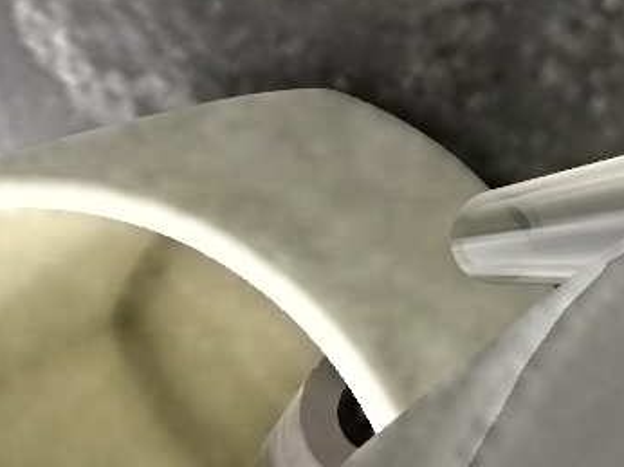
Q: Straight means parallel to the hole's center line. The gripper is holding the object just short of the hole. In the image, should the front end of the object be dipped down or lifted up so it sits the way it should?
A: down
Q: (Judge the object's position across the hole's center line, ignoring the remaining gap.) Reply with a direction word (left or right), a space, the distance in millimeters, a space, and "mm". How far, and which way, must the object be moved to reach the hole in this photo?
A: right 2 mm
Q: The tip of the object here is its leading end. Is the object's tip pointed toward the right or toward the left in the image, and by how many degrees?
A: Toward the right, 3°
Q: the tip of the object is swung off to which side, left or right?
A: right
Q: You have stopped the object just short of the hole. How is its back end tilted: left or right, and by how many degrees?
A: Left, 3°
